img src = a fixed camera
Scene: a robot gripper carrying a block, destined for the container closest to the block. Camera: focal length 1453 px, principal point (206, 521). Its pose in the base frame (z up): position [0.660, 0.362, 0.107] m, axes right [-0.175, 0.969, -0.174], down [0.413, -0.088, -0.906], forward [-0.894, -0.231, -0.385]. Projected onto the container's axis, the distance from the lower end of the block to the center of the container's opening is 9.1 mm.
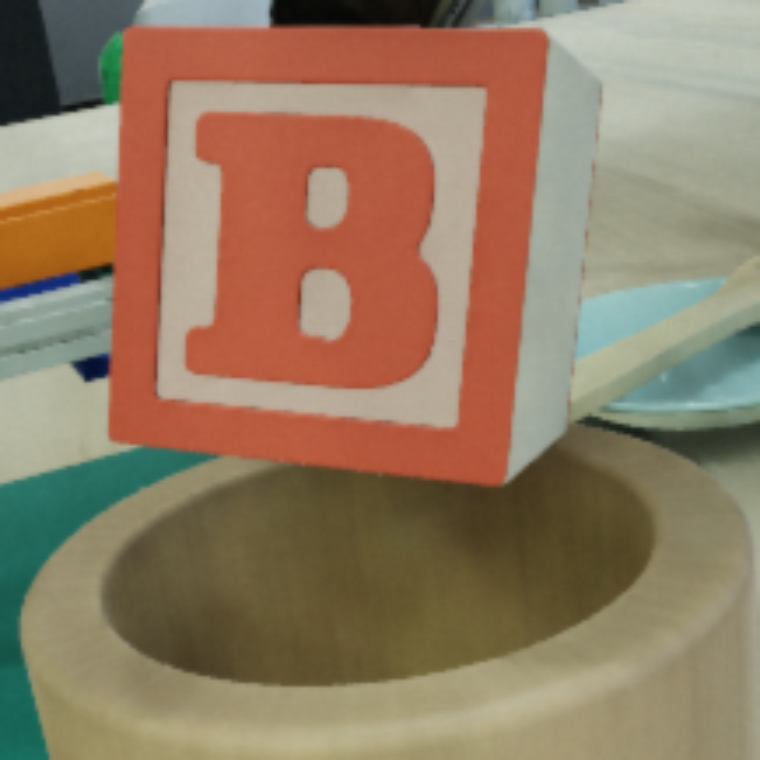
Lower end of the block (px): (354, 437)
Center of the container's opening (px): (369, 541)
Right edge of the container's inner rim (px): (648, 502)
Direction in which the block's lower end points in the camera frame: [-0.05, 0.98, 0.21]
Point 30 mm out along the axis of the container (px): (316, 172)
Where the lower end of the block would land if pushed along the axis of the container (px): (369, 541)
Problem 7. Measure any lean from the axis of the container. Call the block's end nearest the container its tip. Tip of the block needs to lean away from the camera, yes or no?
Yes
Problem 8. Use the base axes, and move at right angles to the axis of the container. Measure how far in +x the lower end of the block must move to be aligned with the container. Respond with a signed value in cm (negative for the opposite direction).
0.0
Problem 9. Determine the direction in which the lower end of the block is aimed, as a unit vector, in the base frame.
[0.23, -0.18, -0.96]
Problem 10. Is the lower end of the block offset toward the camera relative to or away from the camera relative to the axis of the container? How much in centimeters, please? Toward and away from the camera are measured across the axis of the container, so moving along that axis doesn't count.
0.0 cm
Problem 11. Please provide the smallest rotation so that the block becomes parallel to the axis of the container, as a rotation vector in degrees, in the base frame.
[11, 13, 0]
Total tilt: 17°
